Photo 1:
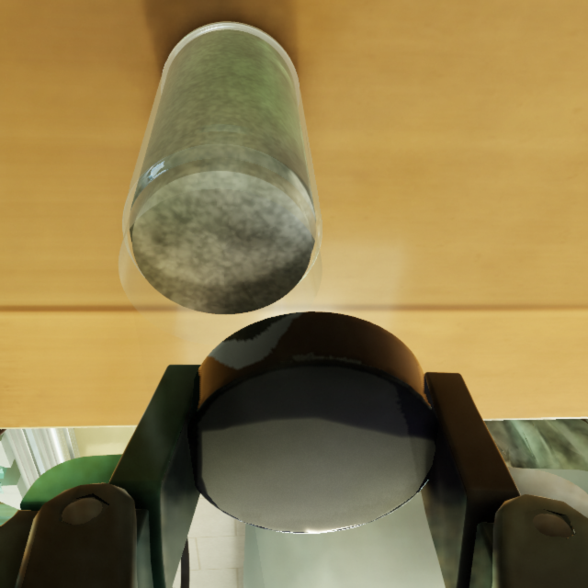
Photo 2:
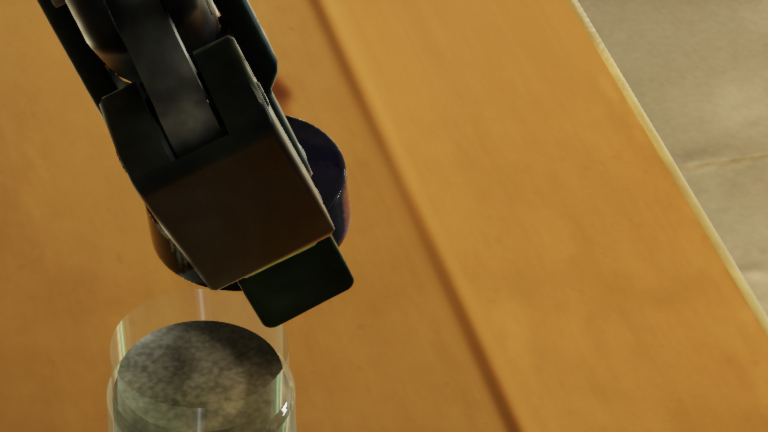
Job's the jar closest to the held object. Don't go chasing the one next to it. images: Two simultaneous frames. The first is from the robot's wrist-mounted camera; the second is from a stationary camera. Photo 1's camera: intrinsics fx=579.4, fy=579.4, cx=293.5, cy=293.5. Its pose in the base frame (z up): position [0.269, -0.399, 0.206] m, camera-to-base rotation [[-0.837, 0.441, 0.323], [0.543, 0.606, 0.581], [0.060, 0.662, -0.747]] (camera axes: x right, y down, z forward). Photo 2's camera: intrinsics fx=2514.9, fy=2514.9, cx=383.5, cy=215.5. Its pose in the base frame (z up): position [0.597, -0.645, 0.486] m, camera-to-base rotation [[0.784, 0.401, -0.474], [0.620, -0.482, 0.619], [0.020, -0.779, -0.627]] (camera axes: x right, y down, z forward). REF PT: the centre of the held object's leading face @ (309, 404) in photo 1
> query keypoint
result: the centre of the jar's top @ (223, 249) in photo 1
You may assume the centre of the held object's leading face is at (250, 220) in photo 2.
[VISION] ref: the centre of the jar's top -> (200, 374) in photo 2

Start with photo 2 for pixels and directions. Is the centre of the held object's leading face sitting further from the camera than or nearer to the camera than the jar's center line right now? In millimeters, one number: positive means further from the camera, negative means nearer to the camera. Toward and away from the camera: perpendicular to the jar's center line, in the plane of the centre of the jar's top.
19.5

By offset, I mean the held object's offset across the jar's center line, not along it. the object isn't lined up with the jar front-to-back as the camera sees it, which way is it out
back, away from the camera

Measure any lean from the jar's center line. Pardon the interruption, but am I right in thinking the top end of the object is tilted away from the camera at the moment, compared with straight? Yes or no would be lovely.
No

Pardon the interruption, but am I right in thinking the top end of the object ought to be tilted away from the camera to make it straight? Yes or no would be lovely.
Yes

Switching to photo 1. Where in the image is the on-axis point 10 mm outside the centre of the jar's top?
(221, 281)

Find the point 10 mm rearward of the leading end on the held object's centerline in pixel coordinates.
(311, 446)

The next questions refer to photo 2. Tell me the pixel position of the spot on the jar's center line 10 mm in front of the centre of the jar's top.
(199, 341)

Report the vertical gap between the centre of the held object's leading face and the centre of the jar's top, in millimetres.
27.6

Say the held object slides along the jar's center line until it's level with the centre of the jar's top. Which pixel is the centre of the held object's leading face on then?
(252, 315)

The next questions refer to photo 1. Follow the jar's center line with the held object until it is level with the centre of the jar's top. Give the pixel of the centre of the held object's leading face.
(299, 306)

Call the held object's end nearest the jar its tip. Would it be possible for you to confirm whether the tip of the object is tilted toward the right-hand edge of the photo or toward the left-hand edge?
It is tilted toward the right-hand edge.

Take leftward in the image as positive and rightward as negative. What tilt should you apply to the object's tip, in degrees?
2°
